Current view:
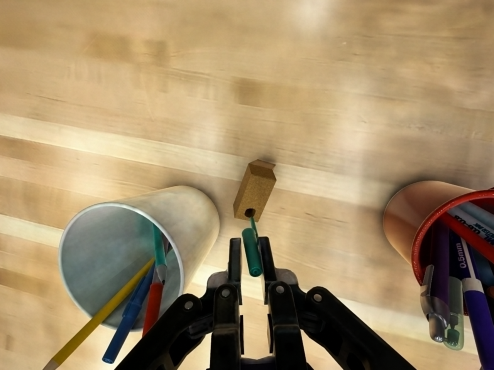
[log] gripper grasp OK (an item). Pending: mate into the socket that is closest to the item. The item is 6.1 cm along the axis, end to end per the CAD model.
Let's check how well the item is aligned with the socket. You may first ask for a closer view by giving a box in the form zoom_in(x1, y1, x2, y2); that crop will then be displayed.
zoom_in(200, 160, 300, 260)
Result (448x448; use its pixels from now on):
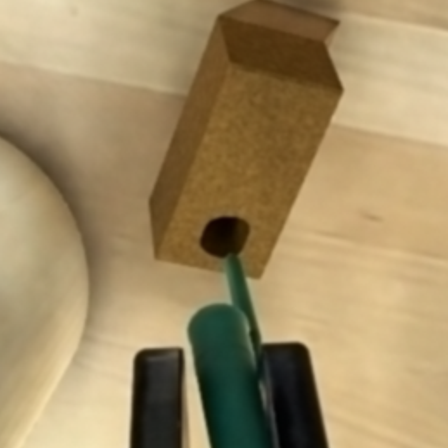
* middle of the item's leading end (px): [231, 259]
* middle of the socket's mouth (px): [224, 236]
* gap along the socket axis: 11.7 mm
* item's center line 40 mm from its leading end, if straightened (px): [264, 427]
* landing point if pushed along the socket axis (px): [223, 220]

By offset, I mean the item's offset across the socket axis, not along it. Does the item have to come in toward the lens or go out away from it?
out

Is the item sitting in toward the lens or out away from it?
in

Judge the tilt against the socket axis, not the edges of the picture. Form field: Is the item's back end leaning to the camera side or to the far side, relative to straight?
The back end leans 7° to the camera side.

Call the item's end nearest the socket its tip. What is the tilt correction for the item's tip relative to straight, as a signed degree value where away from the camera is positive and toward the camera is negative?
-7°
